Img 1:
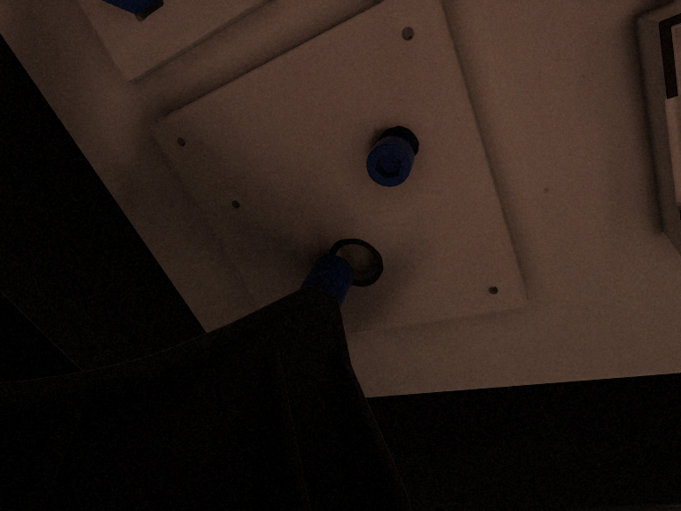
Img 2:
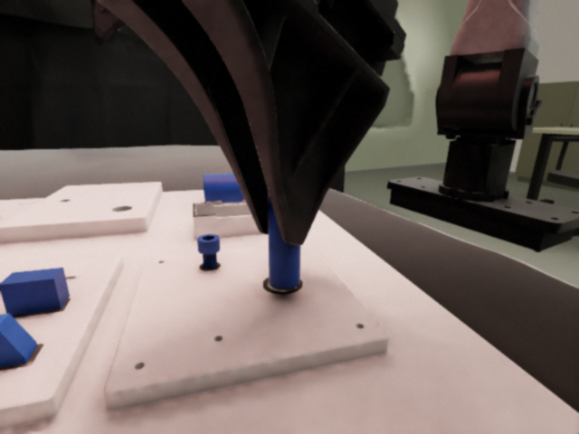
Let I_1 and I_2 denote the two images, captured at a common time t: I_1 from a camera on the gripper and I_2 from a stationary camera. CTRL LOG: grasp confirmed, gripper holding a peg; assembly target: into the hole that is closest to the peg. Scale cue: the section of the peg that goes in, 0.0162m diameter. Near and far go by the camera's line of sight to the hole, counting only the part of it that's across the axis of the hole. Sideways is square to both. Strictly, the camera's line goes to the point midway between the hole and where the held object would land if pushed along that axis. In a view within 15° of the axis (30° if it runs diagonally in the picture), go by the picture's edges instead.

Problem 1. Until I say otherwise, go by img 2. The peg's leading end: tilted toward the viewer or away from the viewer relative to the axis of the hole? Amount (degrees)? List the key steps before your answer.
If it were straight, the peg would be seen about 61° from end-on
It's seen about 61° from end-on
Its rear end leans 61 - 61 = 0°
So: 0°
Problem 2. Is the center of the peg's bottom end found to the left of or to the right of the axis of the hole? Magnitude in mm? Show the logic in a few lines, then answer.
Leading end at (284, 282), hole at (282, 283)
Gap along the axis ≈ 4.9 mm
Pushed straight in, it lands at (284, 290)
Its miss has a component of 1.7 px to the right
Scale that way ≈ 1.86 px/mm
Offset = 1.7 / 1.86 = 0.9 mm
So: Right, 0.9 mm
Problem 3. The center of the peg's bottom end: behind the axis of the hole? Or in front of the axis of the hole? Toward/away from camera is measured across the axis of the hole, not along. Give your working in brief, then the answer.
Img 2: leading end at (284, 282), hole at (282, 283)
Img 1: leading end at (333, 271), hole at (355, 263)
Let g be the gap along the axis, d the offset away from img 2's camera, and s the offset to the right in img 2
s ≈ 0.9 mm
In img 2 it looks 0.4 mm out along the axis: 0.87 g + 0.49 d = 0.4
In img 1 it looks -6.2 mm across the axis (right is positive): 0.86 d + 0.5 s = -6.2
Solving: g = 4.8 mm, d = -7.7 mm
So: In front
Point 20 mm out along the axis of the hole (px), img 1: (341, 293)
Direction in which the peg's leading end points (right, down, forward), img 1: [0.27, -0.51, 0.82]
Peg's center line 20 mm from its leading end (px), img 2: (284, 247)
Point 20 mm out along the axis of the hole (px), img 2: (282, 250)
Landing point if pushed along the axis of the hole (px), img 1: (337, 265)
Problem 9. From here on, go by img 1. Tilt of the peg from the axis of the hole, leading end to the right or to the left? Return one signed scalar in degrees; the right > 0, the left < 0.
-1
